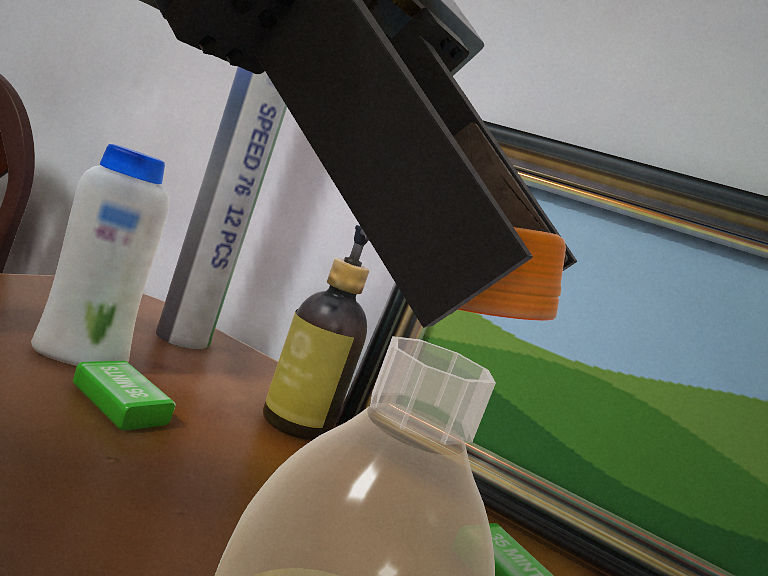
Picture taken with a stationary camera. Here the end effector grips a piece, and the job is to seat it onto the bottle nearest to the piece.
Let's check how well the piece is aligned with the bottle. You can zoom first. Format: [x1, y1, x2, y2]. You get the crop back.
[320, 220, 580, 480]
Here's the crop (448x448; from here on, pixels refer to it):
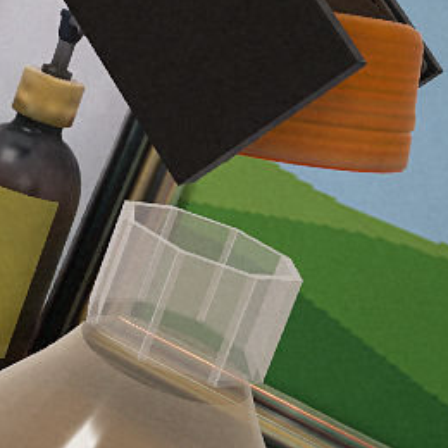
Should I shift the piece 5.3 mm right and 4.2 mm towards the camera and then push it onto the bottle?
Not yet. That move goes the wrong way. Tilt the piece's back end 12° right, pivoting on its leading end. Shift the piece 5.3 mm left and 4.2 mm towards the camera. Then guide it straight on.
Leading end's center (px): (286, 150)
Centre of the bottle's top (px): (210, 239)
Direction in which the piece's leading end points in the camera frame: [-0.14, 0.99, 0.09]
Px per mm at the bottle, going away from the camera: 1.6
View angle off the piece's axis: 84°
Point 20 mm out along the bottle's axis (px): (263, 100)
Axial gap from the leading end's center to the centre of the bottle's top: 14.4 mm
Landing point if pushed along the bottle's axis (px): (249, 247)
